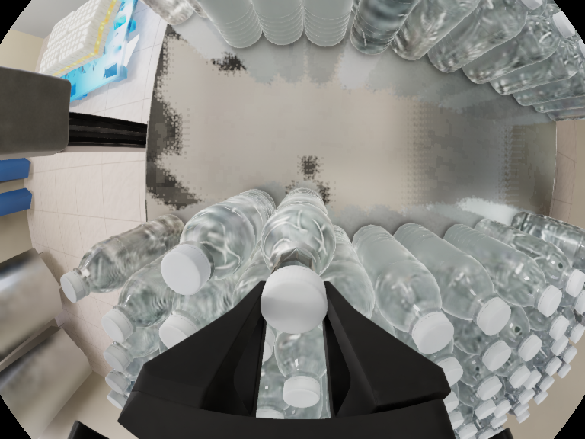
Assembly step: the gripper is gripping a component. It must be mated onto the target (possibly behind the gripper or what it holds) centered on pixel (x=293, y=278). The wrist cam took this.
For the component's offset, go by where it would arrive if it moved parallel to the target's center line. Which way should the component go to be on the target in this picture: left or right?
left
